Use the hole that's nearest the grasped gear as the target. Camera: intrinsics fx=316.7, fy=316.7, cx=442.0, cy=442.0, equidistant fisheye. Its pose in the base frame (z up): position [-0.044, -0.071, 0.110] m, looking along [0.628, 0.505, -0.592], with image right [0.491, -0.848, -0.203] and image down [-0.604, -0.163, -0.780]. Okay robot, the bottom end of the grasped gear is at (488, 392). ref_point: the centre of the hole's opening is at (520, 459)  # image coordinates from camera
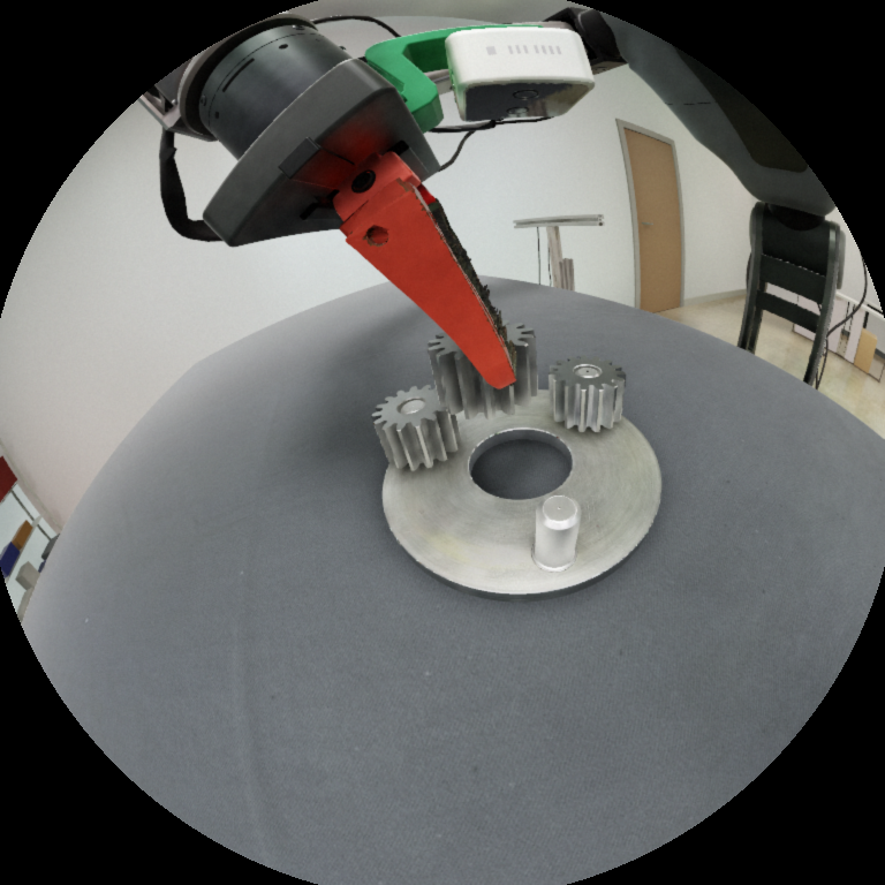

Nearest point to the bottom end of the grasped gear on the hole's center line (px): (515, 392)
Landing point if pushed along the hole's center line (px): (497, 457)
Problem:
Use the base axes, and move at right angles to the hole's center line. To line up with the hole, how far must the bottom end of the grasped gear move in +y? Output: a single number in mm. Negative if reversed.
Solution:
-11.6
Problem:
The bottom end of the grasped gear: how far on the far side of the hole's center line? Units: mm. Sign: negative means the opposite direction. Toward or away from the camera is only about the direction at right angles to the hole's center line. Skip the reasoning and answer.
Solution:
+3.3
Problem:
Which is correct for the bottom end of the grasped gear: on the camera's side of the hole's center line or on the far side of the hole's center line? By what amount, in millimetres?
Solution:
Far side, 3.3 mm
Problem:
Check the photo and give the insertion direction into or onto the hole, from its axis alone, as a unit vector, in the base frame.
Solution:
[0.00, 0.00, -1.00]
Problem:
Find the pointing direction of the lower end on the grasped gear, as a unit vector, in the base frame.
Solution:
[0.00, 0.02, -1.00]
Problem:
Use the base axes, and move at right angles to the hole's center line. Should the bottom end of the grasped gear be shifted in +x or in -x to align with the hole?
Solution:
+x
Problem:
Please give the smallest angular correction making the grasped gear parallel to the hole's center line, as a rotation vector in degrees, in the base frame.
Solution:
[-1, 0, 0]
